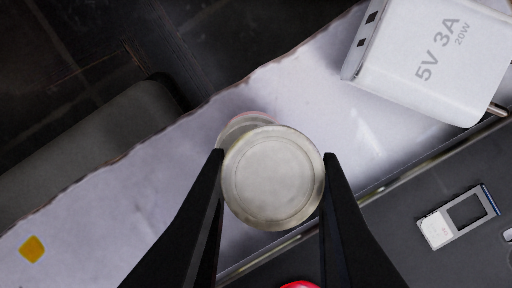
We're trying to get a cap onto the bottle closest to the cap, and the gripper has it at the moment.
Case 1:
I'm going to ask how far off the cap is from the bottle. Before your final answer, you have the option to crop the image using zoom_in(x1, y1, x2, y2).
zoom_in(180, 70, 380, 270)
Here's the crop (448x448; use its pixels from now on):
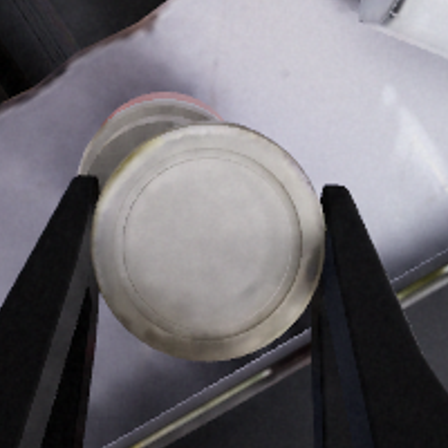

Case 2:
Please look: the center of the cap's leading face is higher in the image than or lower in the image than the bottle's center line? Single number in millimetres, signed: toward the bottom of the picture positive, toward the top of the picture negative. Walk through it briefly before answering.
Leading end at [207, 231], bottle at [162, 204]
Gap along the axis ≈ 3.9 mm
Pushed straight on, it lands at [207, 225]
Its miss has a component of 21.1 px toward the bottom of the picture
Scale that way ≈ 6.58 px/mm
Offset = 21.1 / 6.58 = 3.2 mm
Answer: 3.2

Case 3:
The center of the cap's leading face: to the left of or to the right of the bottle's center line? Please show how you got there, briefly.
Leading end at [207, 231], bottle at [162, 204]
Gap along the axis ≈ 3.9 mm
Pushed straight on, it lands at [207, 225]
Its miss has a component of 44.3 px to the right
Scale that way ≈ 6.75 px/mm
Offset = 44.3 / 6.75 = 6.6 mm
Answer: Right

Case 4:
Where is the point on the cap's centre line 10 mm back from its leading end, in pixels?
[206, 244]

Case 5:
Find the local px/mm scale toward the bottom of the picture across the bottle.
6.6

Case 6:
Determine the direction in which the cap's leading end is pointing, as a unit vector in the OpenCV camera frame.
[0.06, -0.10, 0.99]

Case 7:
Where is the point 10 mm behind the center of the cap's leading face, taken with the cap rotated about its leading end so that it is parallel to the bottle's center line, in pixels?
[210, 250]
